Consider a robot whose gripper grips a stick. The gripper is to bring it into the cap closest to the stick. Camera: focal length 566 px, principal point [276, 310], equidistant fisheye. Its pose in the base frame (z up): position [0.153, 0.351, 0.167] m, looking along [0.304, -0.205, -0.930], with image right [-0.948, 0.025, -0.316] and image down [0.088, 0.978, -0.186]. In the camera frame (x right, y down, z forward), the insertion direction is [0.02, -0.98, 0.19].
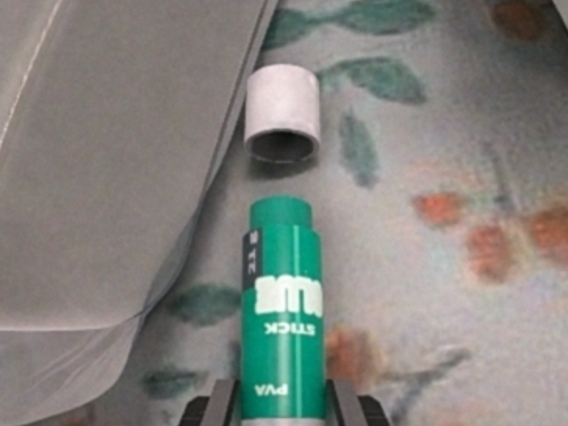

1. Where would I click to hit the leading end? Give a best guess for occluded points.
[281, 209]

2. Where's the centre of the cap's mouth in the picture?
[282, 147]

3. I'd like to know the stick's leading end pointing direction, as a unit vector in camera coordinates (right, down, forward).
[-0.01, -0.96, 0.27]

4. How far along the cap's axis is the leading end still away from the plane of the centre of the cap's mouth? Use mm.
20.8 mm

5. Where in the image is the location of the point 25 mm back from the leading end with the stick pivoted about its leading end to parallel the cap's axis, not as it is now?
[279, 287]

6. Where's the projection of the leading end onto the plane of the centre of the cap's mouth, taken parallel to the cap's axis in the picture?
[281, 150]

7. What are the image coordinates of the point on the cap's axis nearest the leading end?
[281, 206]

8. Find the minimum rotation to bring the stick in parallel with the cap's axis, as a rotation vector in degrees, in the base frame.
[-4, 0, -3]

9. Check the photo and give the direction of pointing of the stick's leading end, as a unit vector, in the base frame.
[0.00, -1.00, -0.07]

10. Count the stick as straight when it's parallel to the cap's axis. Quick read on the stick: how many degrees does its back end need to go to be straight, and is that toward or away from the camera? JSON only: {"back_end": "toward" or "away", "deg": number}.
{"back_end": "away", "deg": 4.4}

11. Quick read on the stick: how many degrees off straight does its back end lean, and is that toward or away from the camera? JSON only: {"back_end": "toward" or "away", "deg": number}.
{"back_end": "toward", "deg": 4.4}

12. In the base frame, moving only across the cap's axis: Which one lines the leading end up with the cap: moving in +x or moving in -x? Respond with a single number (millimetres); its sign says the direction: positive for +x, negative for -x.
-0.8

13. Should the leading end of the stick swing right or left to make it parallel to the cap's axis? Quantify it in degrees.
right, 1.3°
